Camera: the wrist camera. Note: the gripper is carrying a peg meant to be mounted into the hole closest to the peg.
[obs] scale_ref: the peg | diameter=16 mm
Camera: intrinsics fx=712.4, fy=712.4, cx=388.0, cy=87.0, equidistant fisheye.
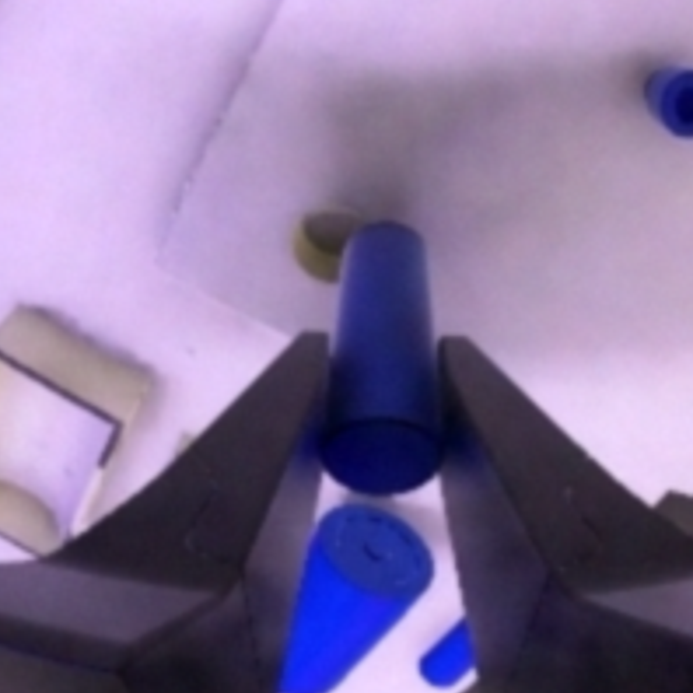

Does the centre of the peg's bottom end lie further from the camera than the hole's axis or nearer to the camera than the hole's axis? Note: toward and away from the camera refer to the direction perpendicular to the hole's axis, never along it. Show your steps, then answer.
Leading end at (386, 257), hole at (333, 244)
Gap along the axis ≈ 10.5 mm
Pushed straight in, it lands at (386, 236)
Its miss has a component of 13.2 px nearer to the camera
Scale that way ≈ 4.61 px/mm
Offset = 13.2 / 4.61 = 2.9 mm
Answer: nearer
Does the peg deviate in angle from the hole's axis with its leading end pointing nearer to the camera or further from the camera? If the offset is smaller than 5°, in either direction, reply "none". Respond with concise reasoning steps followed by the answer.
Leading end at (386, 257)
30 mm back along its center line: (383, 363)
If it were straight, that would be at (386, 336)
The difference has a component of 28.5 px further from the camera
At about 5.69 px/mm, that's 28.5 / 5.69 = 5.0 mm
Its rear end leans asin(5.0 / 30) = 10° that way, so its leading end points nearer to the camera
Answer: nearer
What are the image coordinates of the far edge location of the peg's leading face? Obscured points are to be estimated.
(382, 291)
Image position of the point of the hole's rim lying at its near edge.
(336, 205)
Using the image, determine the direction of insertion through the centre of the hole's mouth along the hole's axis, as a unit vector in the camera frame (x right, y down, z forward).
[-0.01, -0.17, 0.99]
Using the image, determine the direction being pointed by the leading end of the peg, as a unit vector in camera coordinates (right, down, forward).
[0.01, -0.33, 0.94]
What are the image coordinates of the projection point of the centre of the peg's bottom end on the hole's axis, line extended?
(330, 266)
